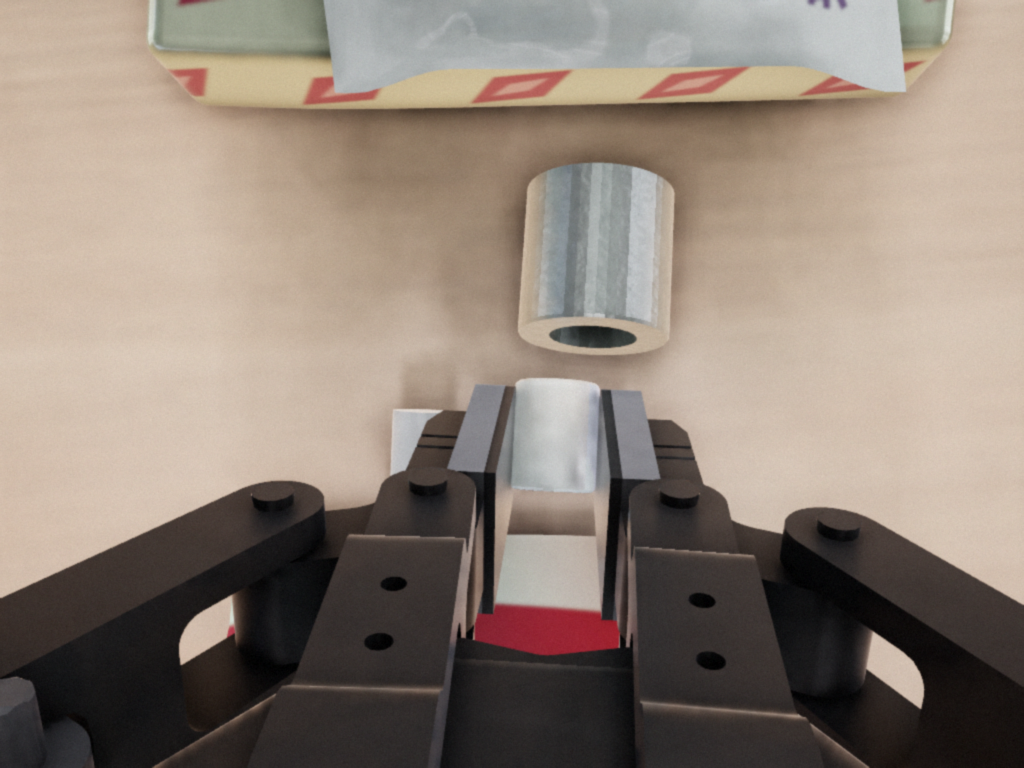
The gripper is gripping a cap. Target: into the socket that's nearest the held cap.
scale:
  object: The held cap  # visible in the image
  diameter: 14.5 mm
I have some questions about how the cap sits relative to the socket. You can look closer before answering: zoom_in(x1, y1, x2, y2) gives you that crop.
zoom_in(450, 270, 730, 550)
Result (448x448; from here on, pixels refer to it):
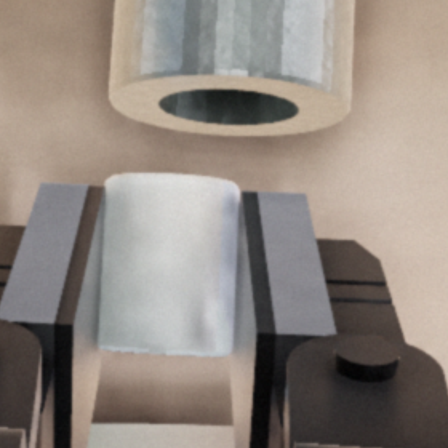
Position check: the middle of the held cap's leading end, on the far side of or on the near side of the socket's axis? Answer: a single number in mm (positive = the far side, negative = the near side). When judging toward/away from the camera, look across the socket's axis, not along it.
-3.0
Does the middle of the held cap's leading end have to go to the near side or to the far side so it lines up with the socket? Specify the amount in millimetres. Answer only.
Far side, 3.0 mm
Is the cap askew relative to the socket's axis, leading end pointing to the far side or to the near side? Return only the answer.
Near side
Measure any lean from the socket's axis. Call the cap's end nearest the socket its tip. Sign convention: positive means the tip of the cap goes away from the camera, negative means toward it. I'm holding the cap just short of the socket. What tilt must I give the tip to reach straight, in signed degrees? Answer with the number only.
6
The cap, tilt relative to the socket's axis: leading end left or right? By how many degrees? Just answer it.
0 degrees
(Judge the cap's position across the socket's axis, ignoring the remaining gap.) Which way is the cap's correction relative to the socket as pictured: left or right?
Right
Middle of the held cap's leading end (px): (172, 179)
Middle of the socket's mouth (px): (228, 107)
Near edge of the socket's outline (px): (230, 89)
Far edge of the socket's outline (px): (226, 124)
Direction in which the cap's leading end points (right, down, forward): [0.05, -0.99, 0.09]
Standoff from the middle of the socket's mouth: 9.1 mm
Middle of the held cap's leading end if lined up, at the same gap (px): (224, 188)
